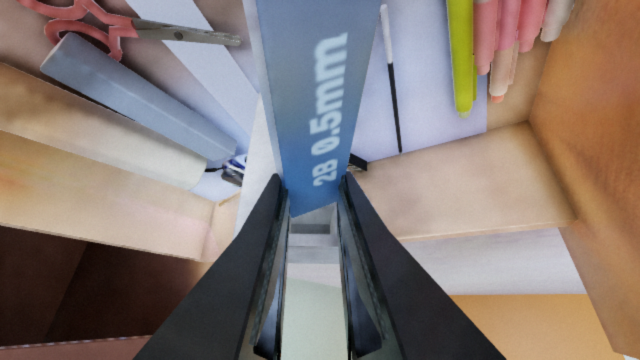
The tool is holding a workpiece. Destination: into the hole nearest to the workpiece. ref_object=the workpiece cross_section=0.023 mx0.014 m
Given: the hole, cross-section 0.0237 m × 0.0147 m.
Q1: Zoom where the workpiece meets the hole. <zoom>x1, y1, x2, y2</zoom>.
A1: <zoom>110, 0, 420, 310</zoom>
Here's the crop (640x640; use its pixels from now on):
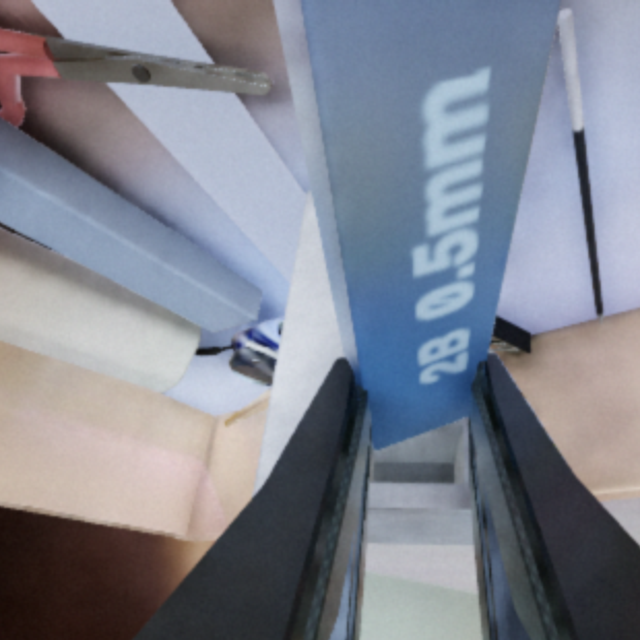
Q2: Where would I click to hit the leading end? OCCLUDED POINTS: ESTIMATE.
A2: [413, 406]
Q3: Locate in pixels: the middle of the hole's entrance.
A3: [412, 452]
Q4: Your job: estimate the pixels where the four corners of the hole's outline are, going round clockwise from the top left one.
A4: [364, 421], [463, 423], [464, 484], [359, 482]
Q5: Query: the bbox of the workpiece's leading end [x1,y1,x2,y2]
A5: [351, 364, 476, 453]
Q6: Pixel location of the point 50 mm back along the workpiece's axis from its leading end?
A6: [413, 214]
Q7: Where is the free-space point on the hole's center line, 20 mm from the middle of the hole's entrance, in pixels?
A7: [412, 419]
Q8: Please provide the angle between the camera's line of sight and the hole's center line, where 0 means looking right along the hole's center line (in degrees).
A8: 19°
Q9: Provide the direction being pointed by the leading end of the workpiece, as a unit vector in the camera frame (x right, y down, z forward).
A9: [-0.03, 0.55, 0.83]
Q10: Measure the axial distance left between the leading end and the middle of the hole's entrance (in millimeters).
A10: 15 mm
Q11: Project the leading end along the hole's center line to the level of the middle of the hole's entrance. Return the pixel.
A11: [414, 431]
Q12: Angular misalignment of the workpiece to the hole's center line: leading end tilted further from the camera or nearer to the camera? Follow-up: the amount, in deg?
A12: Nearer, 6°
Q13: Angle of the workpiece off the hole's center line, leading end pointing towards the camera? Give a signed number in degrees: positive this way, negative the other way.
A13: 6
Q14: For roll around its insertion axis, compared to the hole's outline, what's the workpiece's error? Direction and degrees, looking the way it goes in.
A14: Counterclockwise 24°
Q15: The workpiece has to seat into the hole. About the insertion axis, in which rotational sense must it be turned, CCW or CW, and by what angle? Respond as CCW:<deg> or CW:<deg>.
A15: CW:24
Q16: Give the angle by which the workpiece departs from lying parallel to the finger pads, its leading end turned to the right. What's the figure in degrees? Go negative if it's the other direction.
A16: 0
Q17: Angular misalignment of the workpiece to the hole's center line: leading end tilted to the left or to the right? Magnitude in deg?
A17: 0°
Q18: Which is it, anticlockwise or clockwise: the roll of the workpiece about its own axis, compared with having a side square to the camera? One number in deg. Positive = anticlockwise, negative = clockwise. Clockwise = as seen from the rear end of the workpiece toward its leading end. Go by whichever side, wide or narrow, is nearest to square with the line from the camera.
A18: 22
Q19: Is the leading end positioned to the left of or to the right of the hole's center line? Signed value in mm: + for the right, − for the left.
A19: 0
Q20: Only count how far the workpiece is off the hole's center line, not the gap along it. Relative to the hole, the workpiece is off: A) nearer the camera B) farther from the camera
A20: B
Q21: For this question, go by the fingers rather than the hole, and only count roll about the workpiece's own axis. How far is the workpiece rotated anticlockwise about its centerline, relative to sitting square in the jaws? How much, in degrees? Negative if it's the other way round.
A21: 22
